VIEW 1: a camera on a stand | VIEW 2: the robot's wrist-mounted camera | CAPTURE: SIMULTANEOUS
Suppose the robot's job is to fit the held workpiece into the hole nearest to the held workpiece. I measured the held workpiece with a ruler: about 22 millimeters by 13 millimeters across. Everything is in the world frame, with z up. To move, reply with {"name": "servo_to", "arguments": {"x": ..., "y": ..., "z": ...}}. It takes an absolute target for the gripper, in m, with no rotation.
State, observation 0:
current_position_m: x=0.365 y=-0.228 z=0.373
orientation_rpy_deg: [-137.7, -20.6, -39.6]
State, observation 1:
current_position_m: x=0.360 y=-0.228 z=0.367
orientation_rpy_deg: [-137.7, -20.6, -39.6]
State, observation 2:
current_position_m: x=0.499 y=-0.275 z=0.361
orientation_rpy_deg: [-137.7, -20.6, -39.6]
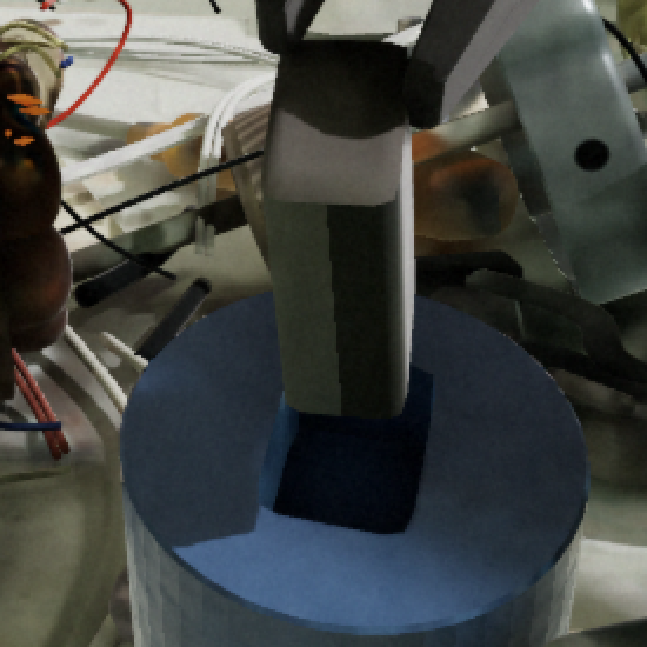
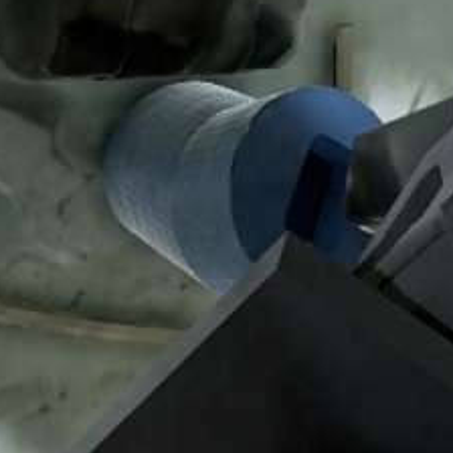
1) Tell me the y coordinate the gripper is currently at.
-0.275 m
